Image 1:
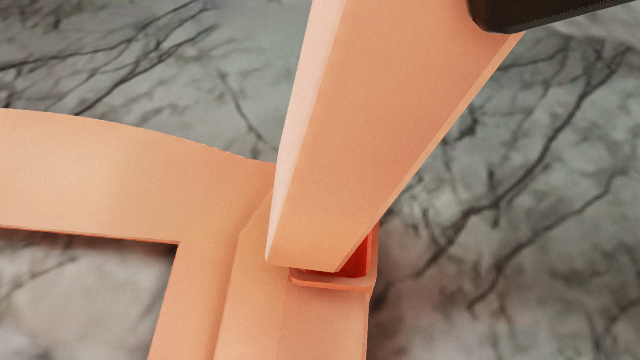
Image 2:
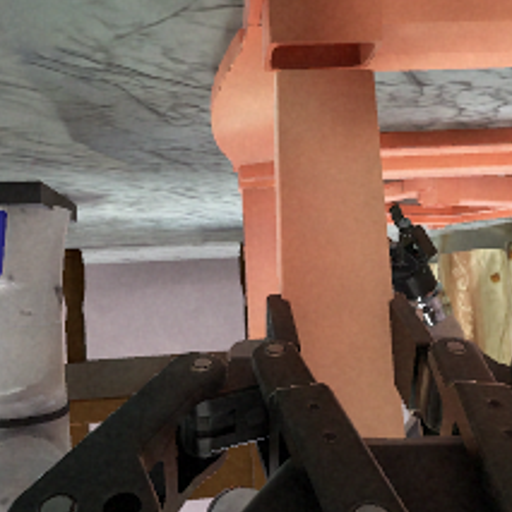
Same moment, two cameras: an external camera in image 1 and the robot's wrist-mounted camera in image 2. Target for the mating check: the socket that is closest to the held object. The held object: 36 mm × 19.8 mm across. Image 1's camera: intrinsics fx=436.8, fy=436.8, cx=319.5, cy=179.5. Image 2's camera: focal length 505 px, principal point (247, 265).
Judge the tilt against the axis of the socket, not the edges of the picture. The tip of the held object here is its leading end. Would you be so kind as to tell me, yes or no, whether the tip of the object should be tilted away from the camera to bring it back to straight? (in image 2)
No

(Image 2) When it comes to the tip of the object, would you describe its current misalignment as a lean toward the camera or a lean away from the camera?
Away

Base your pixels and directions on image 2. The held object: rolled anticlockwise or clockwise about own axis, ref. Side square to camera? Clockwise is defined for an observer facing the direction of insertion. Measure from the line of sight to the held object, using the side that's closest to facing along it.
clockwise

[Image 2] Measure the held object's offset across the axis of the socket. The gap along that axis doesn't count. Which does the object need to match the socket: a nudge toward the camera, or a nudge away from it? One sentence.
It needs a nudge toward the camera.

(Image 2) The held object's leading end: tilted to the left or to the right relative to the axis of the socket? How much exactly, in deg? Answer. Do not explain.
0 deg

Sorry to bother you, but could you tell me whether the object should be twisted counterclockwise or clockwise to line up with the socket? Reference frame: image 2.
Clockwise

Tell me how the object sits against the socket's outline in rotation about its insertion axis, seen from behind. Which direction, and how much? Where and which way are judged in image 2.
Counterclockwise, 3 degrees
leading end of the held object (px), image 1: (307, 205)
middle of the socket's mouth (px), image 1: (338, 214)
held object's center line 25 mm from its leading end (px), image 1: (327, 157)
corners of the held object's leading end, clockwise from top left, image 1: (278, 145), (344, 156), (340, 273), (263, 263)
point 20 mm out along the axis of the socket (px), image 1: (338, 182)
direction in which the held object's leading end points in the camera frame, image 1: [-0.20, 0.49, 0.85]
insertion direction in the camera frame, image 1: [0.03, 0.47, 0.88]
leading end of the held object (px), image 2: (321, 86)
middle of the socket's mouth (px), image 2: (320, 56)
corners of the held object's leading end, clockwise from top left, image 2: (275, 70), (375, 69), (363, 100), (272, 101)
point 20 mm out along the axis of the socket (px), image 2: (323, 110)
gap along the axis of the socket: 0.79 cm
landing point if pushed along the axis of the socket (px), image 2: (320, 65)
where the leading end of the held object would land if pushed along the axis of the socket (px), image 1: (309, 217)
